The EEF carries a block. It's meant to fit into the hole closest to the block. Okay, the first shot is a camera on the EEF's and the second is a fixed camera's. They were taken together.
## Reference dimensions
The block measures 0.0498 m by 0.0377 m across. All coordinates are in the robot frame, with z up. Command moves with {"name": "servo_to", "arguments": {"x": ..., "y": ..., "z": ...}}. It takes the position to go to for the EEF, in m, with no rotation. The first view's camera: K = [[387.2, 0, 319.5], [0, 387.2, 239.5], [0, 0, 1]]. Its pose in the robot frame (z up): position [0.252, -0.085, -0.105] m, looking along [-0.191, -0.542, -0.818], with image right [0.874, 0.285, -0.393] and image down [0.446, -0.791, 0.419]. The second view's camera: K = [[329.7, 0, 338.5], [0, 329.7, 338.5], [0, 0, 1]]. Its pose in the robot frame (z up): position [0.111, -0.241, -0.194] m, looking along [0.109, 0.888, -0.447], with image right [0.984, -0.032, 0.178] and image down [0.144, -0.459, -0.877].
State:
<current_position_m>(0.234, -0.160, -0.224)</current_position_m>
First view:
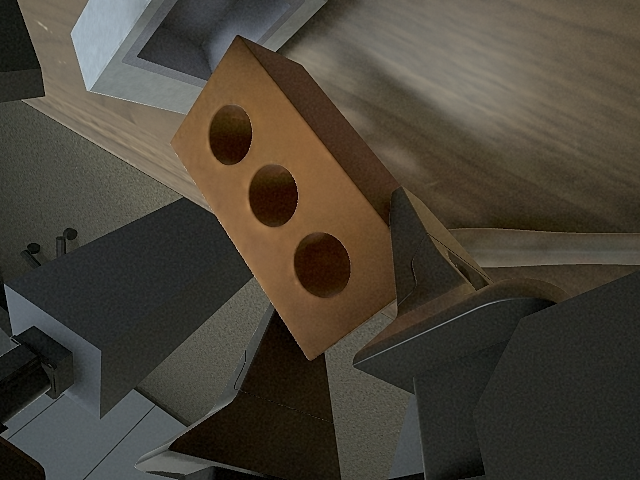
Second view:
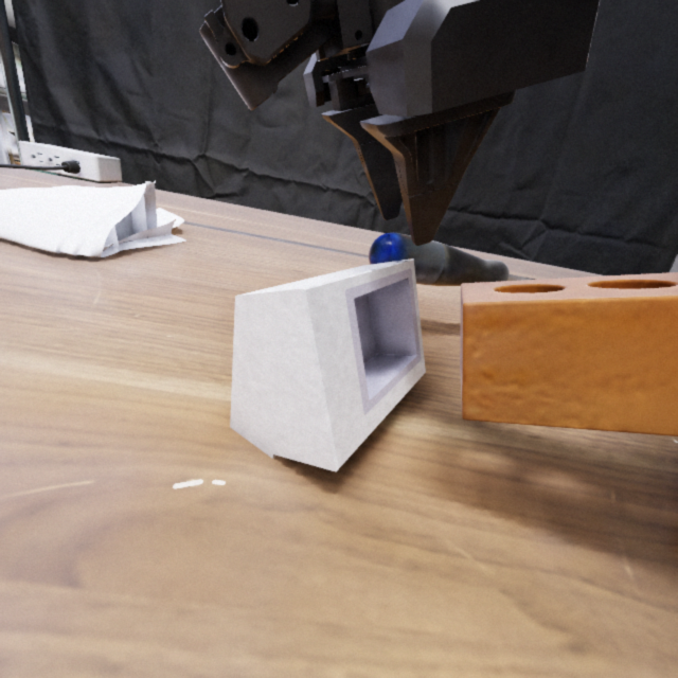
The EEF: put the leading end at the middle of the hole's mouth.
{"name": "servo_to", "arguments": {"x": 0.213, "y": -0.140, "z": -0.233}}
